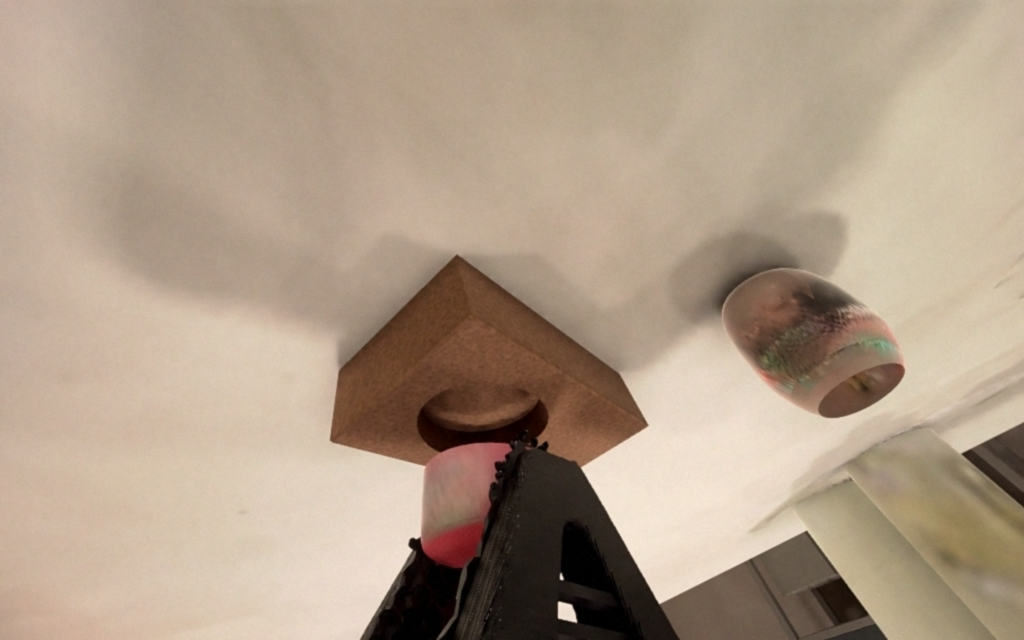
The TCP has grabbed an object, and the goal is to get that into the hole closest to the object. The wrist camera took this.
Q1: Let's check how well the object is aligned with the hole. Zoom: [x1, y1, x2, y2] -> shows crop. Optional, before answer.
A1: [360, 340, 630, 610]
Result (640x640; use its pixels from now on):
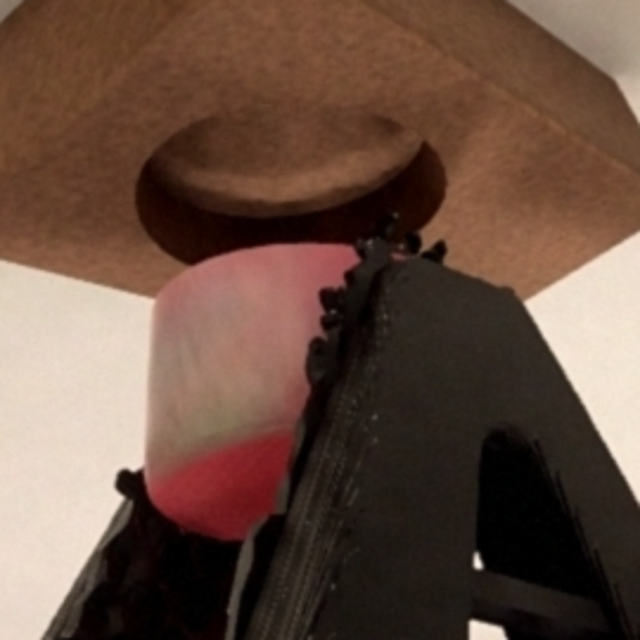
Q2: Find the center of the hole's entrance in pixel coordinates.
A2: (294, 201)
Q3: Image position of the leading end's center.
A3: (320, 327)
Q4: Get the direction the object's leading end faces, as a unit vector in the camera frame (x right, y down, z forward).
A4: [-0.13, -0.68, 0.72]
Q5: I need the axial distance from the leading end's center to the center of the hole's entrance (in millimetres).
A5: 13.5
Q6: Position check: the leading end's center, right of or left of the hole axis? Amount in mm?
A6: 0.1 mm left
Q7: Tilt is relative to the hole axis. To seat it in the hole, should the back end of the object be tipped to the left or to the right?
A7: right
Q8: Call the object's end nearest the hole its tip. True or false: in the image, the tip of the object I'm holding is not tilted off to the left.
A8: True
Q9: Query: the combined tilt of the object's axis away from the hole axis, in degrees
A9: 6
